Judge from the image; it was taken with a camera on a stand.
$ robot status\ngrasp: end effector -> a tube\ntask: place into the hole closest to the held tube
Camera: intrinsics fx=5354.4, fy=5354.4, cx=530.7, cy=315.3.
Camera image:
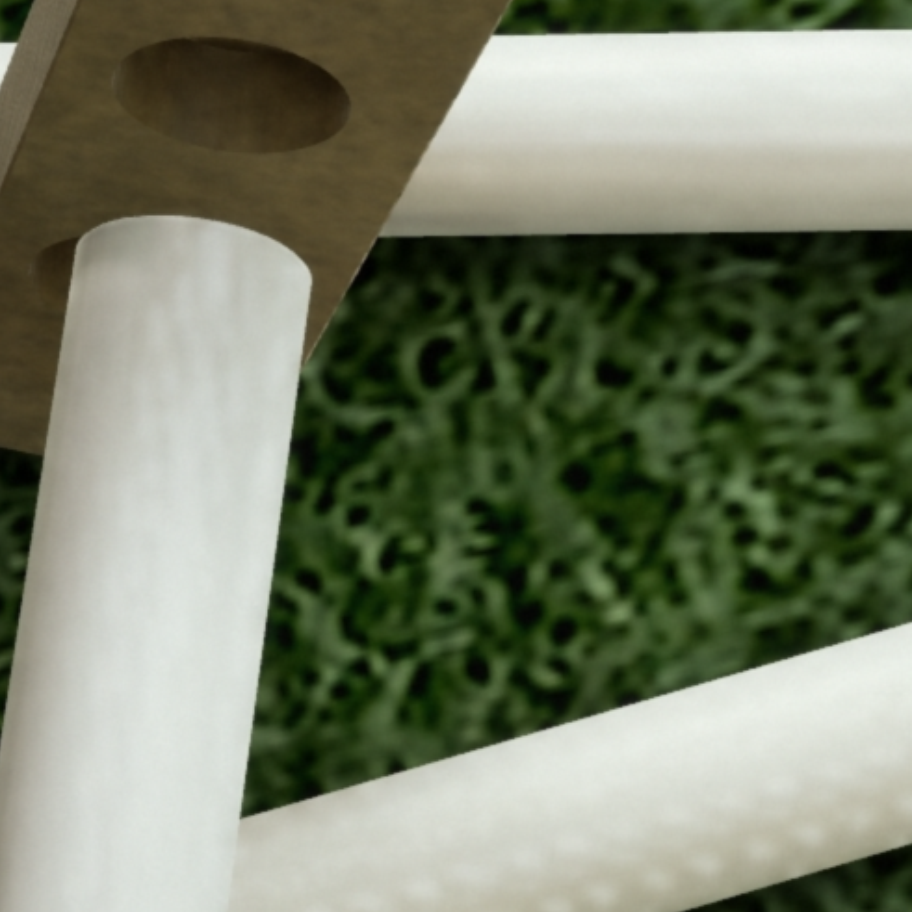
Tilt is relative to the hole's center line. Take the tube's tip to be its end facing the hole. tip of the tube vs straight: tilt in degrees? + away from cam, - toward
-3°
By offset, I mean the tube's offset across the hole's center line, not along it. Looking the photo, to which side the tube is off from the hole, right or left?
Left
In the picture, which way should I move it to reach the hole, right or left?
right
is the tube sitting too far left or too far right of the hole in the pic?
too far left
